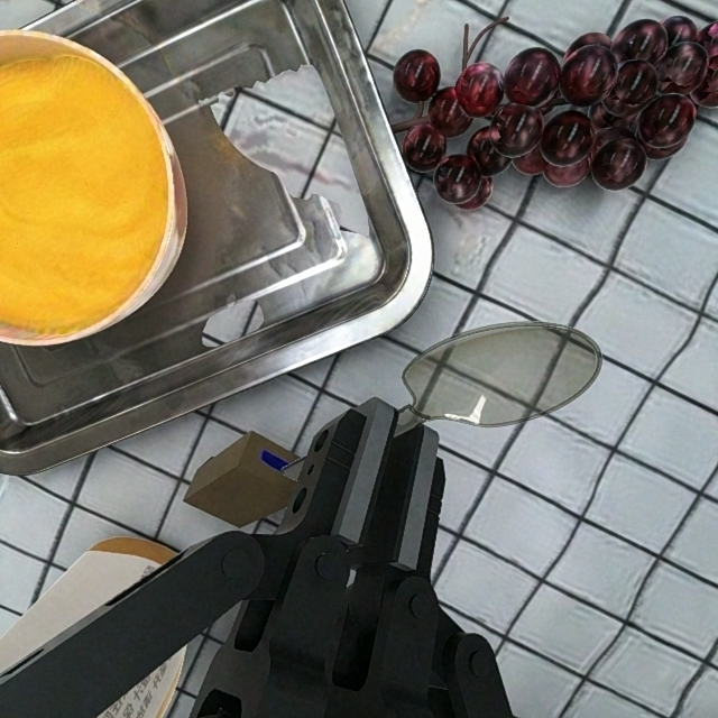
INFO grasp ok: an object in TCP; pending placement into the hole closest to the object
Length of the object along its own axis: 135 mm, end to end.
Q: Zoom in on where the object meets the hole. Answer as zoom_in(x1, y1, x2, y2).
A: zoom_in(230, 430, 350, 550)
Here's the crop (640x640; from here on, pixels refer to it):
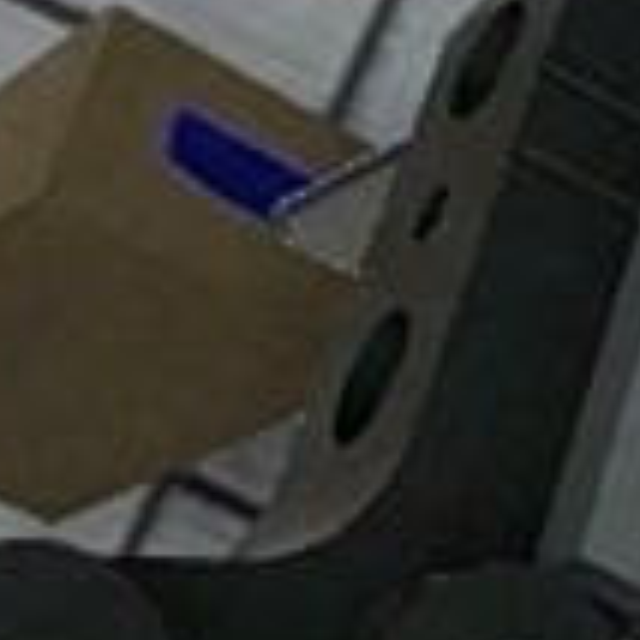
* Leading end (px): (316, 252)
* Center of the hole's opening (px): (247, 177)
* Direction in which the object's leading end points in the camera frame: [-0.49, 0.38, 0.78]
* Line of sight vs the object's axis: 25°
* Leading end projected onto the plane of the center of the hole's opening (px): (266, 279)

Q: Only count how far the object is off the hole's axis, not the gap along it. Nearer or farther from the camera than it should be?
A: nearer

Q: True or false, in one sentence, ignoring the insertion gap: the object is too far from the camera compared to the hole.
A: False, it is not too far from the camera.

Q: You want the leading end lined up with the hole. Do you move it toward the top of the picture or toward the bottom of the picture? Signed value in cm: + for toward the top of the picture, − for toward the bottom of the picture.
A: 0.7
